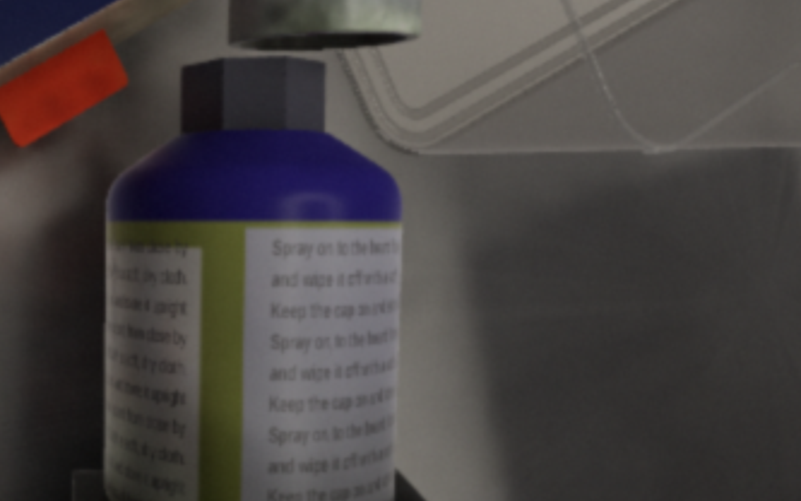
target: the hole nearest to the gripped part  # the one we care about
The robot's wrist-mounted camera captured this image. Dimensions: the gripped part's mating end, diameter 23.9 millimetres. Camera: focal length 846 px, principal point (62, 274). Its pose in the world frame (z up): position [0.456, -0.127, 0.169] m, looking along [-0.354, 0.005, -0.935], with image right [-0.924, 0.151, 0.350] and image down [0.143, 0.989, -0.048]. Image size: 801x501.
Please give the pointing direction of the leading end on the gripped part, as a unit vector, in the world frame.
[-0.12, -0.99, 0.11]
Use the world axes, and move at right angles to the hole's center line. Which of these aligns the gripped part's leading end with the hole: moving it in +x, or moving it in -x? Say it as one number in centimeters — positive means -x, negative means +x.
0.83
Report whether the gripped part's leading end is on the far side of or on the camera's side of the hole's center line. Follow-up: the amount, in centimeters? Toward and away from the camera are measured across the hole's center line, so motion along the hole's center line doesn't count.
Unclear from this view: probably between 1.10 cm to the camera's side and 0.50 cm to the far side. I'd look again from closer, or from another side.
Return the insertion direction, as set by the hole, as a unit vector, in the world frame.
[-0.06, -0.98, 0.19]
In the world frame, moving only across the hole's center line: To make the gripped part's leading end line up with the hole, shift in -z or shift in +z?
+z
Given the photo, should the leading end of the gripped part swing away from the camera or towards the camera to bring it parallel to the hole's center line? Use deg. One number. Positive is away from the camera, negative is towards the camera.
-6
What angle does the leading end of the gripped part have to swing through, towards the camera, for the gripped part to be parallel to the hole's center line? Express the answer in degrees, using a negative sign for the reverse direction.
6
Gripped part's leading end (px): (251, 69)
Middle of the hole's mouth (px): (321, 41)
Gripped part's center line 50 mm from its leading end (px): (247, 353)
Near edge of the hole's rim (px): (325, 33)
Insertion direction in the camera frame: [-0.02, -0.99, -0.17]
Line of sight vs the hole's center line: 85°
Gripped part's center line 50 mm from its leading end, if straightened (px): (247, 347)
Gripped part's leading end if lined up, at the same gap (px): (320, 66)
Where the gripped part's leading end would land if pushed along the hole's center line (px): (251, 46)
